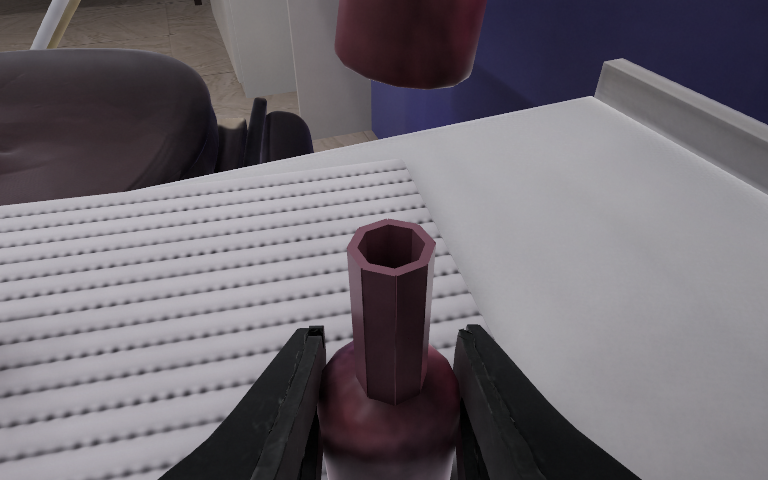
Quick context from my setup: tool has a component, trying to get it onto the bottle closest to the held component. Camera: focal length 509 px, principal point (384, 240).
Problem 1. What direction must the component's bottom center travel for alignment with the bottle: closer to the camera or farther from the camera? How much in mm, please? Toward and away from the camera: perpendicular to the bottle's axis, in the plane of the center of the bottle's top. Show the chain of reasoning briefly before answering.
Bottom at (402, 64), bottle at (391, 245)
Gap along the axis ≈ 23.5 mm
Pushed straight on, it lands at (398, 224)
Its miss has a component of 21.3 px farther from the camera
Scale that way ≈ 4.4 px/mm
Offset = 21.3 / 4.4 = 4.8 mm
Answer: Closer, 4.8 mm
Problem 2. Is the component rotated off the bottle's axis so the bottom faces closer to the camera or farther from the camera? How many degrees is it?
Closer, 2°
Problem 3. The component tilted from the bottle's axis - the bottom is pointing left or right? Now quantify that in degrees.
Left, 8°
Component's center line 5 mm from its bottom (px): (409, 20)
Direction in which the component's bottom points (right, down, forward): [-0.14, 0.78, 0.60]
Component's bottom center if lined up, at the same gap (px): (393, 81)
